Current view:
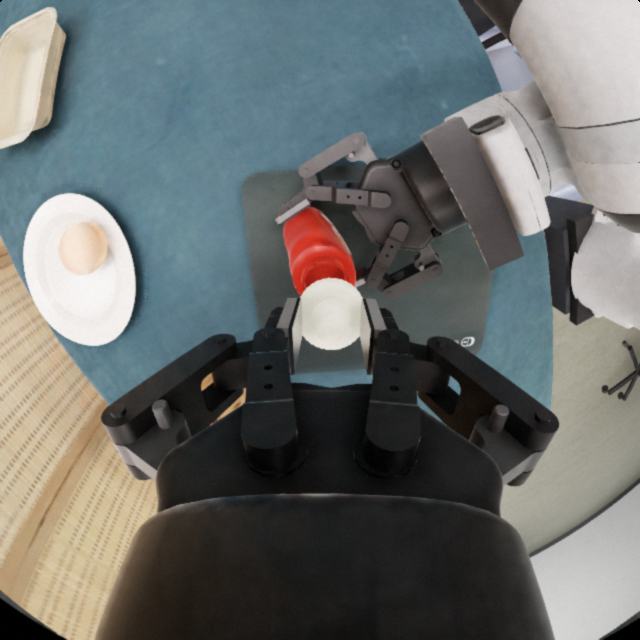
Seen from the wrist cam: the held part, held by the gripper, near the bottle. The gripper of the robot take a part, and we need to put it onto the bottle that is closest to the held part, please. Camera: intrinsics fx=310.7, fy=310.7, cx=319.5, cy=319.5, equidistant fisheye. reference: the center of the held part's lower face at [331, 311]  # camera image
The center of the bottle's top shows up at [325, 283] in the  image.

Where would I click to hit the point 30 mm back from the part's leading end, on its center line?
[331, 323]
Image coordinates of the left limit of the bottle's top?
[301, 288]
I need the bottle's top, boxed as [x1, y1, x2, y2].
[301, 260, 349, 306]
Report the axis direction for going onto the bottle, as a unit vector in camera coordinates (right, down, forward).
[-0.05, -0.43, 0.90]
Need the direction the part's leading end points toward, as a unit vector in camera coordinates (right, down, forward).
[0.04, -0.22, 0.98]
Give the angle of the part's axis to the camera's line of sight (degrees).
11°
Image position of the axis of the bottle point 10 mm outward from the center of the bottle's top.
[326, 289]
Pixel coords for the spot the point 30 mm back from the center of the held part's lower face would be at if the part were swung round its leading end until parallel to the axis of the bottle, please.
[336, 337]
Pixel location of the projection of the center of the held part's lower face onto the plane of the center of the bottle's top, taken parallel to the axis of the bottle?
[328, 297]
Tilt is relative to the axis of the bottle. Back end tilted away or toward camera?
toward
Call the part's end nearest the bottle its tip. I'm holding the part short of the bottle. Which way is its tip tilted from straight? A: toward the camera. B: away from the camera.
B
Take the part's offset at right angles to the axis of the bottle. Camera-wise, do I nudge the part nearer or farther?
nearer
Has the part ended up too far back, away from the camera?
Yes
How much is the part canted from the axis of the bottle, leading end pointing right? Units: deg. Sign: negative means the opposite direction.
2
